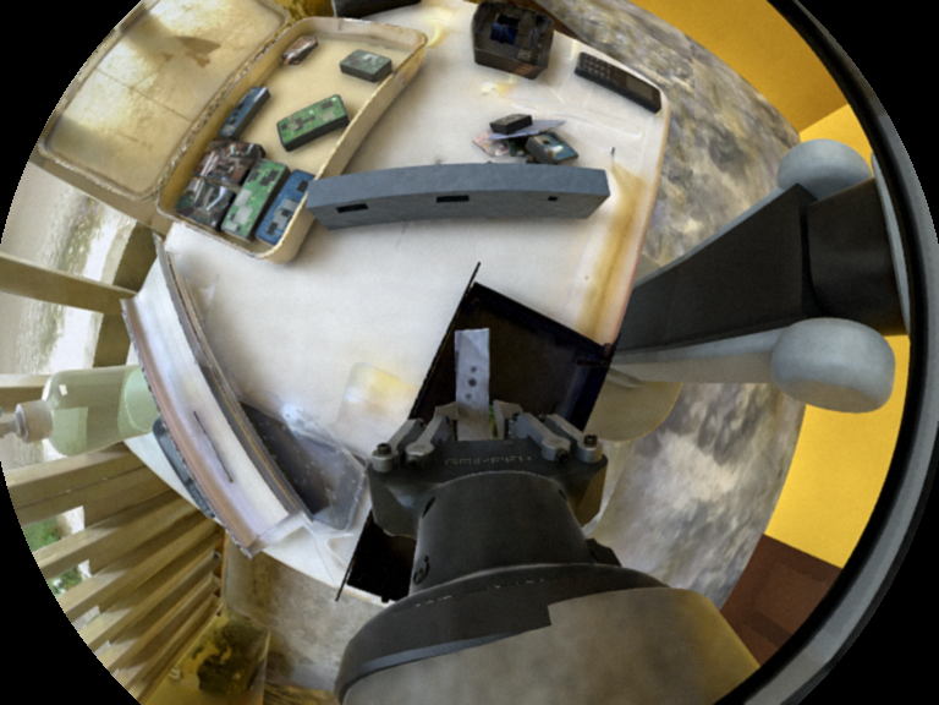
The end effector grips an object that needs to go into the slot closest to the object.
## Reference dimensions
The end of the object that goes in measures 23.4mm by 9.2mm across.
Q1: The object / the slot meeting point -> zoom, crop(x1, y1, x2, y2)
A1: crop(310, 120, 720, 530)
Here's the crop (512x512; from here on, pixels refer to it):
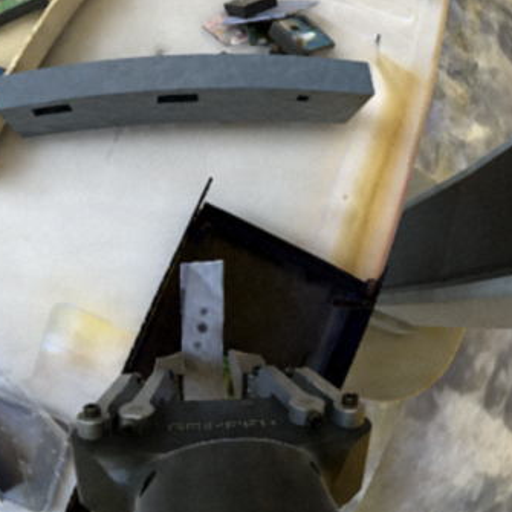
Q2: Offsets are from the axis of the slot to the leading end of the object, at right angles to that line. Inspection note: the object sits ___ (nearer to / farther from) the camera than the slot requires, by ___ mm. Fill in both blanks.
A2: Nearer to, 6 mm
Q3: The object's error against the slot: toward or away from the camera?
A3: Toward
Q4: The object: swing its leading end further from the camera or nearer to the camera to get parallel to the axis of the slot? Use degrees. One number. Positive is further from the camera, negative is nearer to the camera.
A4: 6
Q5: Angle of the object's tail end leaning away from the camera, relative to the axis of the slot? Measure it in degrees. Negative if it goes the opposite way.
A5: 6
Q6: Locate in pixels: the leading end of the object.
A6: [201, 261]
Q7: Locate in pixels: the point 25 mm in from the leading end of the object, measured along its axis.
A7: [203, 307]
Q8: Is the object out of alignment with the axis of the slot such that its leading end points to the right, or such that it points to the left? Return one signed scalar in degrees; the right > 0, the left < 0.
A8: 1
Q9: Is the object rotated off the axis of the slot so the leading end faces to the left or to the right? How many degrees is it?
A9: 1 deg right
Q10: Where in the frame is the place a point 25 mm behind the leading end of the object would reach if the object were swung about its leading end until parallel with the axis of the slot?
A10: [204, 308]
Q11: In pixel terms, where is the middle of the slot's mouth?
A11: [177, 98]
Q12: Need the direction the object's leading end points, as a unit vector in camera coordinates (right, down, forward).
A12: [-0.04, -0.99, -0.09]
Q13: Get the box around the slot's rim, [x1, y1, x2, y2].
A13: [156, 93, 198, 103]
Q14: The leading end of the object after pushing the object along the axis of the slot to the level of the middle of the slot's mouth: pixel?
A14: [191, 93]
